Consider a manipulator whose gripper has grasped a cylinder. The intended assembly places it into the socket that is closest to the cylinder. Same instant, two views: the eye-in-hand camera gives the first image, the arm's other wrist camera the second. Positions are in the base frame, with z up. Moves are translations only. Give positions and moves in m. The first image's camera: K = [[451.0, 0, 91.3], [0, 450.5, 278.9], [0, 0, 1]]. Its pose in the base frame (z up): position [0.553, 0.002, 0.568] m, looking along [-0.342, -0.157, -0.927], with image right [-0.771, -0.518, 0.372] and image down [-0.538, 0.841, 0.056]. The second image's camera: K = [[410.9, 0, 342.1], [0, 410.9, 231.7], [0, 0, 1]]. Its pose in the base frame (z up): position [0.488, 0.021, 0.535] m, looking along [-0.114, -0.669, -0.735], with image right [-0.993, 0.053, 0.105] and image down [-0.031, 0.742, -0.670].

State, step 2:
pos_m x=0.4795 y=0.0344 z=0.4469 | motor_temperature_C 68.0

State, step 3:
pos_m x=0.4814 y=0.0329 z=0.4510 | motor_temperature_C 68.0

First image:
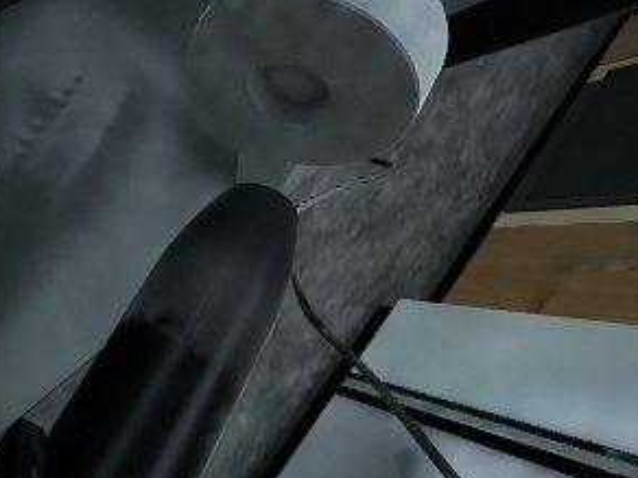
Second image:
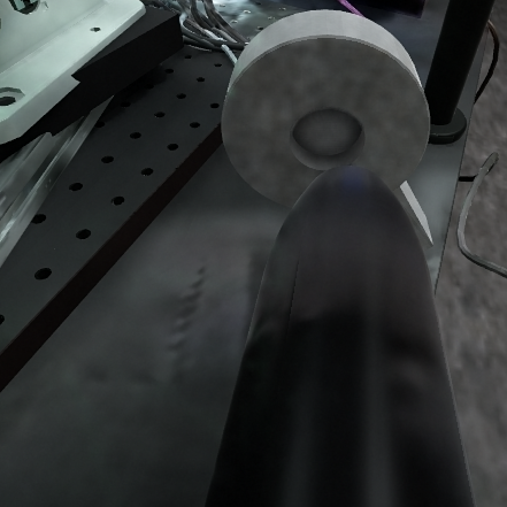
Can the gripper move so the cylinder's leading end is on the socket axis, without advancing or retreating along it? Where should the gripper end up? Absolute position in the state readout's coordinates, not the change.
x=0.4852 y=0.0329 z=0.4356
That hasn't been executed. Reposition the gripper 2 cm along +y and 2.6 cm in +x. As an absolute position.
x=0.5074 y=0.0529 z=0.4510
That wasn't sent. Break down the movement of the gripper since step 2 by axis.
x=0.0019 y=-0.0015 z=0.0041
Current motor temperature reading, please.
68.0 C
